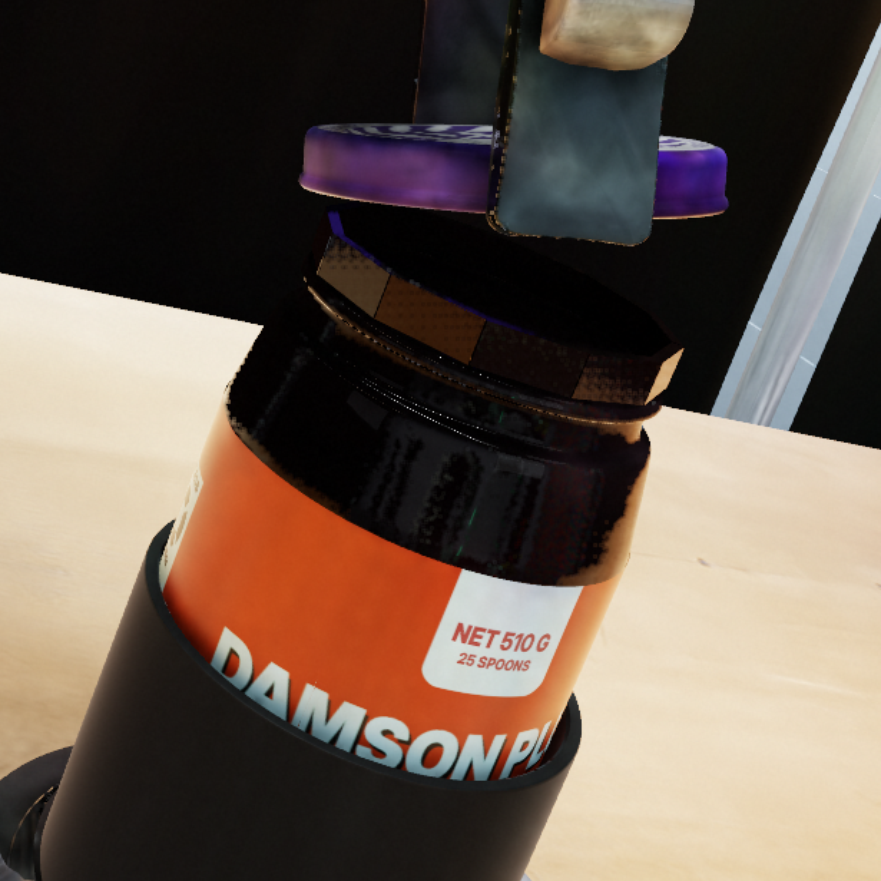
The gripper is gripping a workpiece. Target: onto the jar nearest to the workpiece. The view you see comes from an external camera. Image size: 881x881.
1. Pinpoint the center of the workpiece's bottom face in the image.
[507, 195]
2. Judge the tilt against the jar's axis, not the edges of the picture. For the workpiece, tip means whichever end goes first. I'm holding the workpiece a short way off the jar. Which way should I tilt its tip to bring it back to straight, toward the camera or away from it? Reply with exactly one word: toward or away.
away
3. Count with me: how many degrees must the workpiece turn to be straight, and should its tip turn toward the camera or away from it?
5 degrees, away from the camera.
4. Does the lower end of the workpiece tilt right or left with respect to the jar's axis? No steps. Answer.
Right
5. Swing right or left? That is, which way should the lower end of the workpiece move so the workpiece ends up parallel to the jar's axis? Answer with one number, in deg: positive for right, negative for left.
-18
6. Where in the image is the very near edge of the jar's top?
[485, 318]
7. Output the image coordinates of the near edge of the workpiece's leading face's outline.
[491, 214]
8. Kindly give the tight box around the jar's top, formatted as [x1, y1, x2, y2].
[326, 200, 682, 360]
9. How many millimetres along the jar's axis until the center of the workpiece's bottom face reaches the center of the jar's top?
12.2 mm
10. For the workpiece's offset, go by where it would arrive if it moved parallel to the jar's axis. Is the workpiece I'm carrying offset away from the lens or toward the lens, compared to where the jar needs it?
It's offset away from the lens.
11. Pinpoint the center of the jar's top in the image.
[501, 274]
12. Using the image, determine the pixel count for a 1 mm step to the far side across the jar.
1.4
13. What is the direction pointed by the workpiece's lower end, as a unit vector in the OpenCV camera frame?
[-0.04, 0.99, 0.10]
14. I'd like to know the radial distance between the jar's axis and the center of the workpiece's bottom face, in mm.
4.1 mm
